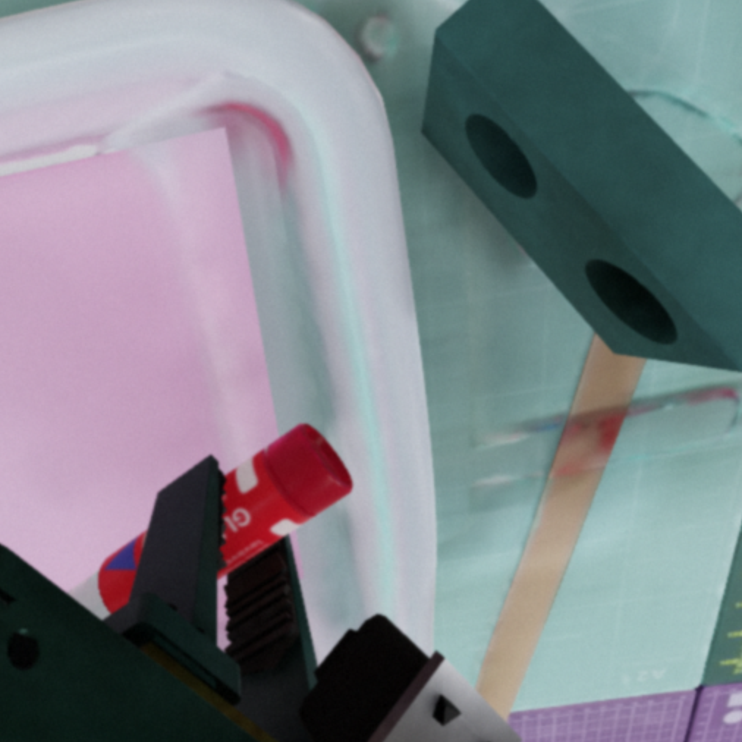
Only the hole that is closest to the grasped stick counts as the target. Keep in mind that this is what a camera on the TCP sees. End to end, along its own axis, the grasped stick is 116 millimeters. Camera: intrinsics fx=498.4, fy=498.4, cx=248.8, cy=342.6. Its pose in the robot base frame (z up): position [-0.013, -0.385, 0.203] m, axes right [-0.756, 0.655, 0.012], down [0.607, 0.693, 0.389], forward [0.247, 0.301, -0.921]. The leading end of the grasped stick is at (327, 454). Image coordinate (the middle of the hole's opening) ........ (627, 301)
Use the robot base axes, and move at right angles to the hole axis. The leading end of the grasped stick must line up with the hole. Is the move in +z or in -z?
+z
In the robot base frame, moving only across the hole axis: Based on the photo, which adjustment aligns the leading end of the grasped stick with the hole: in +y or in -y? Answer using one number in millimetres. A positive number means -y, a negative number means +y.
-8.8
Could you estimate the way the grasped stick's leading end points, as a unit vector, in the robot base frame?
[-1.00, 0.00, -0.06]
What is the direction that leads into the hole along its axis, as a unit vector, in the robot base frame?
[-1.00, 0.00, 0.00]
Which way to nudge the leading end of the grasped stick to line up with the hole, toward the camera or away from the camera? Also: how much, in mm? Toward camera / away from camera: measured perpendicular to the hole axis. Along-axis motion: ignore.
toward, 1.3 mm
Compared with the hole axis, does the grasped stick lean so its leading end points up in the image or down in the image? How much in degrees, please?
up, 2°
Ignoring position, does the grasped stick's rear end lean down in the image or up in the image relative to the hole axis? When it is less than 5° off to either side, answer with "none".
none
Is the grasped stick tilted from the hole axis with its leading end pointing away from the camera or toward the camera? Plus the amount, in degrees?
away, 3°
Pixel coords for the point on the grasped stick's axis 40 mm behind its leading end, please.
(236, 524)
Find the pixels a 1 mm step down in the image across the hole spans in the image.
4.0
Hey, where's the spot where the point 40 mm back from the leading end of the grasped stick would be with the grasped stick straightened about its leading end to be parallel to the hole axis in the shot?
(235, 518)
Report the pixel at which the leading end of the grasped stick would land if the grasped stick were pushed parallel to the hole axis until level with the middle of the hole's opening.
(593, 270)
